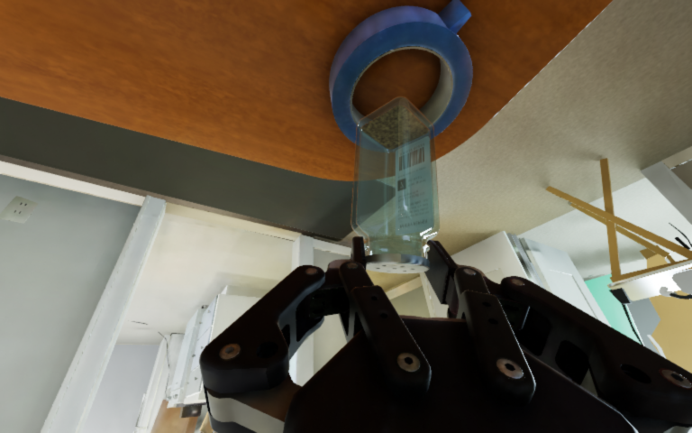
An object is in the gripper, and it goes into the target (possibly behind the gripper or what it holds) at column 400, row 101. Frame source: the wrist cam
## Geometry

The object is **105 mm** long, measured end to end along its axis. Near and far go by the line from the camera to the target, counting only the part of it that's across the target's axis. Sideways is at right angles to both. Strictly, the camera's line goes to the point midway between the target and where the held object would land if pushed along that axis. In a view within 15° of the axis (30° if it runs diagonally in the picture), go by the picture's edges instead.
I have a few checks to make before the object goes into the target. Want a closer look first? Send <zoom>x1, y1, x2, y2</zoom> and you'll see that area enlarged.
<zoom>260, 0, 630, 370</zoom>
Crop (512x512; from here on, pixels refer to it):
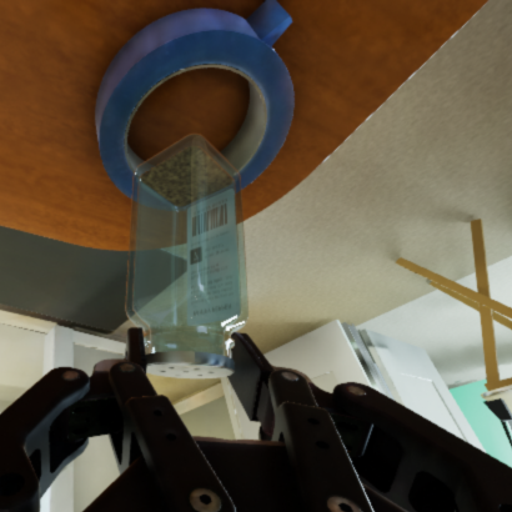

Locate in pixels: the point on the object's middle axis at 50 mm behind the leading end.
(186, 256)

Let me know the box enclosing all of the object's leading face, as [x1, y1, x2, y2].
[130, 127, 242, 203]

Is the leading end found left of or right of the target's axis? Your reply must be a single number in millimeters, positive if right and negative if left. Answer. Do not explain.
-8.8

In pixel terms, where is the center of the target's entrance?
(194, 140)

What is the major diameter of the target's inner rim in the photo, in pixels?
147 px

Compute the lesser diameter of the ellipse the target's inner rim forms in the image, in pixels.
115 px

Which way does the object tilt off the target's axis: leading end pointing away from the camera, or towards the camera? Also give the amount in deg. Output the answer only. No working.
towards, 10 degrees

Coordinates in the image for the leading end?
(186, 171)

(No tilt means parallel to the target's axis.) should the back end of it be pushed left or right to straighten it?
right

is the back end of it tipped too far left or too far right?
left

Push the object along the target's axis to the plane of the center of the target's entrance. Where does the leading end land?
(177, 141)

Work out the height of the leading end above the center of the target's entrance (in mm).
26.6 mm

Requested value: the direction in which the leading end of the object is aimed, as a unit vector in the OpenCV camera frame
[0.07, -0.94, 0.34]
